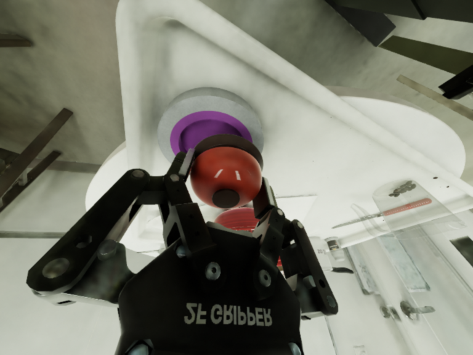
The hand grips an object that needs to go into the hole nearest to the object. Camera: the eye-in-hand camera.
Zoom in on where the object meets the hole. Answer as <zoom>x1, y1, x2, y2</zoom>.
<zoom>140, 60, 320, 240</zoom>
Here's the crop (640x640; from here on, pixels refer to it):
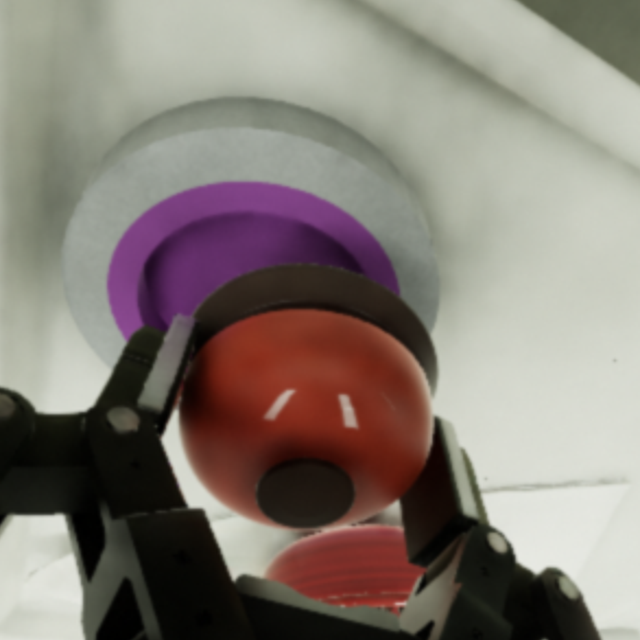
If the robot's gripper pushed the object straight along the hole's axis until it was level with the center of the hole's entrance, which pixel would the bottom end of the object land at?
[308, 310]
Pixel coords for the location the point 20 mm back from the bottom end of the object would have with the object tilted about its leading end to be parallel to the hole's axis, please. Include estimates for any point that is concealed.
[310, 431]
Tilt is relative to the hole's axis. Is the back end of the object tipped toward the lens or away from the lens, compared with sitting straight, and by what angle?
Toward the lens, 7°
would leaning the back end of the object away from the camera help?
yes
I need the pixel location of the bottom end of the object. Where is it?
[309, 375]
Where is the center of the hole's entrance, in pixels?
[258, 317]
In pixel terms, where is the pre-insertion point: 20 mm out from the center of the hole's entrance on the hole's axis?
[255, 362]
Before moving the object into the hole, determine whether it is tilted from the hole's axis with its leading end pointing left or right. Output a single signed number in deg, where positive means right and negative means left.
4
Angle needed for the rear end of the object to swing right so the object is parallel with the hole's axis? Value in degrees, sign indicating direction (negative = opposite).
4
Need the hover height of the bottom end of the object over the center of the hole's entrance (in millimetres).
28
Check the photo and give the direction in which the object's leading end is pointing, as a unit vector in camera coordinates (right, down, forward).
[0.00, -0.70, 0.72]
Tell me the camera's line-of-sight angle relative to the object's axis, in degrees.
40
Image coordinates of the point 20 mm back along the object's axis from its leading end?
[305, 425]
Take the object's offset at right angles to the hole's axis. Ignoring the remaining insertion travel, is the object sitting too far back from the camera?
No.
